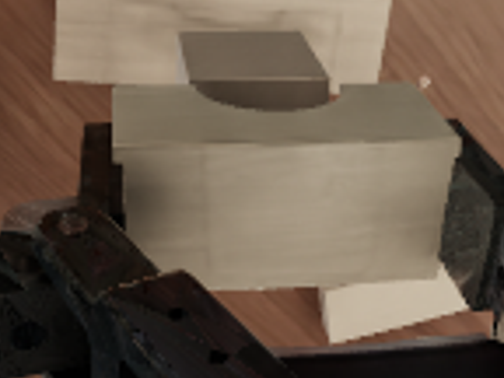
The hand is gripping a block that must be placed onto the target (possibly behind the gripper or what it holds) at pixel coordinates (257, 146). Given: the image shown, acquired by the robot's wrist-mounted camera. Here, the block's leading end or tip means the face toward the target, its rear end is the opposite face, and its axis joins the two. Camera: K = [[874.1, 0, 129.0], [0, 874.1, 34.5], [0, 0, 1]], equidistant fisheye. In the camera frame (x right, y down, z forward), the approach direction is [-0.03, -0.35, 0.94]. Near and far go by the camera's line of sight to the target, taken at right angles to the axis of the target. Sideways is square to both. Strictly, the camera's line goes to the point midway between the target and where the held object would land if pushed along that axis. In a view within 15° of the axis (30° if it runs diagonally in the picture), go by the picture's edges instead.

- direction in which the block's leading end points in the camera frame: [-0.02, -0.29, 0.96]
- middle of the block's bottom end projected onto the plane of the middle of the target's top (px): [260, 144]
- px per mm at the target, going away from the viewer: 4.2
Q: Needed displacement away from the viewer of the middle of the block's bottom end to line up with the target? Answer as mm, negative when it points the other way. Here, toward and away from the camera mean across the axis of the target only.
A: 0.2
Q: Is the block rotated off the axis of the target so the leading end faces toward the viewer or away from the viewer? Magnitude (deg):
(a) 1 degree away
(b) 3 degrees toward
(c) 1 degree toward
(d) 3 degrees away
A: d
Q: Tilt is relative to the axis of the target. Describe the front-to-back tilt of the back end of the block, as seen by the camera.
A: Leaning toward the camera
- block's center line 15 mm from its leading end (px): [275, 183]
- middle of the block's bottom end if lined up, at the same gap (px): [259, 152]
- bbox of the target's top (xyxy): [184, 77, 332, 211]
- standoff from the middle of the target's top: 2.5 mm
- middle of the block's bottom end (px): [262, 150]
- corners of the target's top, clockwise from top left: [187, 80], [332, 77], [320, 206], [184, 211]
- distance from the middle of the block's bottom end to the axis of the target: 0.8 mm
